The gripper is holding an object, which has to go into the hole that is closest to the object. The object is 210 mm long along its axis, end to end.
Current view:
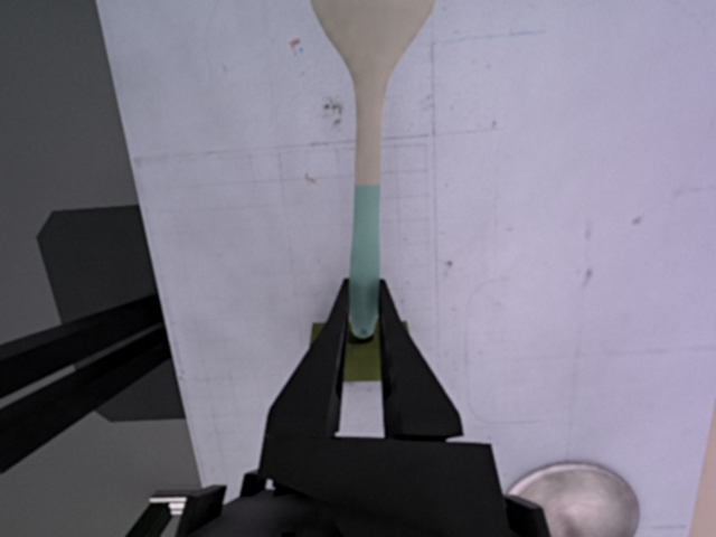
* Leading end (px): x=362, y=336
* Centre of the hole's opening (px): x=358, y=337
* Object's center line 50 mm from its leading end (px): x=364, y=282
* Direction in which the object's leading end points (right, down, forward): [-0.01, 0.79, 0.61]
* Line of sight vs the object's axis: 37 deg
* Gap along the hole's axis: 6.8 mm
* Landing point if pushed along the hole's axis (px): x=362, y=342
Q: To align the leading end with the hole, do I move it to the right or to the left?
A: Left
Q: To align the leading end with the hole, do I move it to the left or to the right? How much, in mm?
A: Left, 3.3 mm
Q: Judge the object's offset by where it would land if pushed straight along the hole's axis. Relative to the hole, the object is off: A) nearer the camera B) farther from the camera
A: A
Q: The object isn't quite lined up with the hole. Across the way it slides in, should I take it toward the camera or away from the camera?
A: away
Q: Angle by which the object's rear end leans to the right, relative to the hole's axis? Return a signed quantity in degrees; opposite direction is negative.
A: 0
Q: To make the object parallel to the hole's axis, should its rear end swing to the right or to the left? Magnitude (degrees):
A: 0 deg
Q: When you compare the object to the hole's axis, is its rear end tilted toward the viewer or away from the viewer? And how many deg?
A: Toward, 1 deg
